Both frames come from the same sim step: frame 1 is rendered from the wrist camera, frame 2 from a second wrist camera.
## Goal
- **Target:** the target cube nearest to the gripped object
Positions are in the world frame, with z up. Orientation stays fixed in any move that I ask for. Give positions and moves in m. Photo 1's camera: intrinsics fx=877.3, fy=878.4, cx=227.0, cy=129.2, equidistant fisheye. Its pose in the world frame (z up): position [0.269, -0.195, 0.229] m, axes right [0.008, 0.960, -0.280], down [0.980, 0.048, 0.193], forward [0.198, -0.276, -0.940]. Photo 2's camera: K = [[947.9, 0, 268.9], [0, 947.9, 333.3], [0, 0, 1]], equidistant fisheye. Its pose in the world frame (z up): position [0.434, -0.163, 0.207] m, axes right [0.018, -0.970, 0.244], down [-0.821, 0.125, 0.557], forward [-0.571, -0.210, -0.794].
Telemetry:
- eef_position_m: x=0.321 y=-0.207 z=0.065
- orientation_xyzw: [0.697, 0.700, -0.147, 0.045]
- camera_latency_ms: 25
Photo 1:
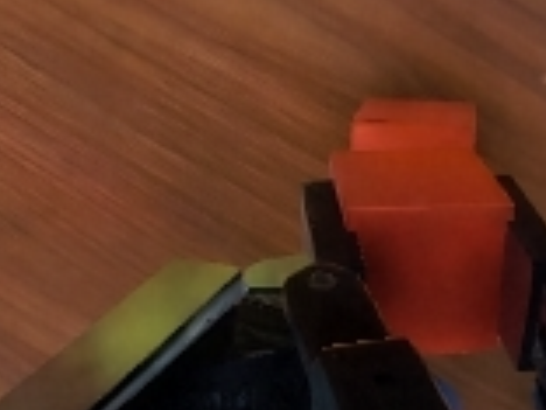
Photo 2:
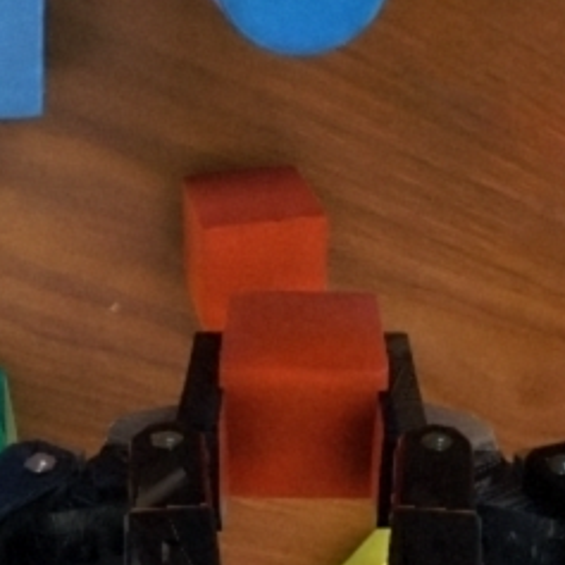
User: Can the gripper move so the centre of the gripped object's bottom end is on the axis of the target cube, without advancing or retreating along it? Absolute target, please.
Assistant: x=0.322 y=-0.207 z=0.065
